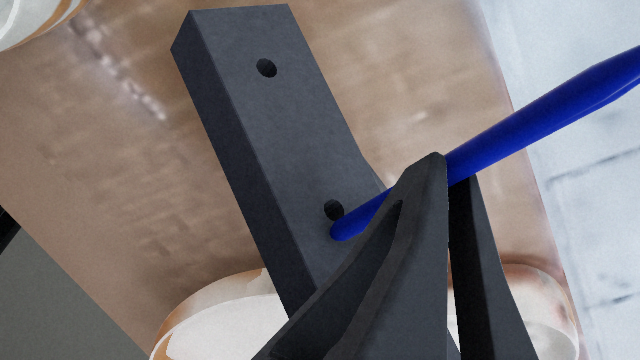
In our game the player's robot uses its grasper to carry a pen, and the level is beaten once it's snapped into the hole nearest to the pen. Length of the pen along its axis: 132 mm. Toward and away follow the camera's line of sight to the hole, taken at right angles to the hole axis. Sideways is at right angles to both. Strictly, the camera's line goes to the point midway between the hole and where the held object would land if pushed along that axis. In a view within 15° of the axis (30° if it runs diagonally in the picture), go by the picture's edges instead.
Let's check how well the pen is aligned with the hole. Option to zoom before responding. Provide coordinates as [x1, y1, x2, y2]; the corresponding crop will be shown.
[290, 180, 400, 290]
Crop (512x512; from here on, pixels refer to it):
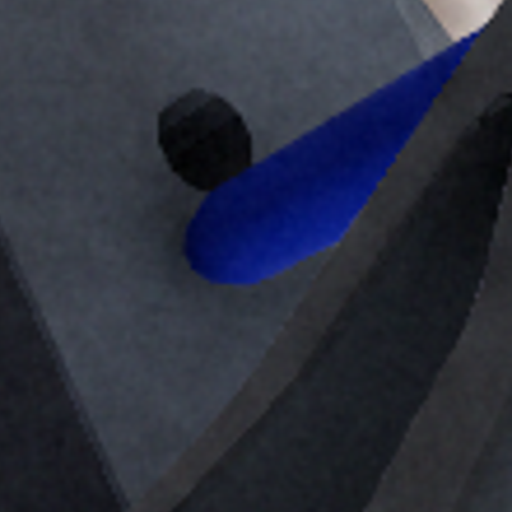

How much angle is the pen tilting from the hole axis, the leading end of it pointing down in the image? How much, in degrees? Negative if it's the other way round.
-0.6

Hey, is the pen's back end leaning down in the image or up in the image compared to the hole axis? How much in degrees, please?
down, 0.6°

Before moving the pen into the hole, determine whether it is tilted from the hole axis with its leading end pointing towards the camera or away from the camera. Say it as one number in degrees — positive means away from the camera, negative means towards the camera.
+5.7

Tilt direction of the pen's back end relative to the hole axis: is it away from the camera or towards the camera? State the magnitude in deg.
towards, 5.7°

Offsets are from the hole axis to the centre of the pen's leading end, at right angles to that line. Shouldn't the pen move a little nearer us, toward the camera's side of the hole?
No

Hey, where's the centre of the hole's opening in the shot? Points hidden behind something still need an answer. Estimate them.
(205, 140)

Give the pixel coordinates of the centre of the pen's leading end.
(217, 247)

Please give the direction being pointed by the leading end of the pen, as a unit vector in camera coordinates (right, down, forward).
[-0.42, 0.33, 0.84]

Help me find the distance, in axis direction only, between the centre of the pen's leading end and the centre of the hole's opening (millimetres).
1 mm

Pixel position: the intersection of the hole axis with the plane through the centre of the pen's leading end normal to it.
(212, 136)

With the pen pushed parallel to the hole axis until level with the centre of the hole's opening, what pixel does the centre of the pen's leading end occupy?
(210, 250)
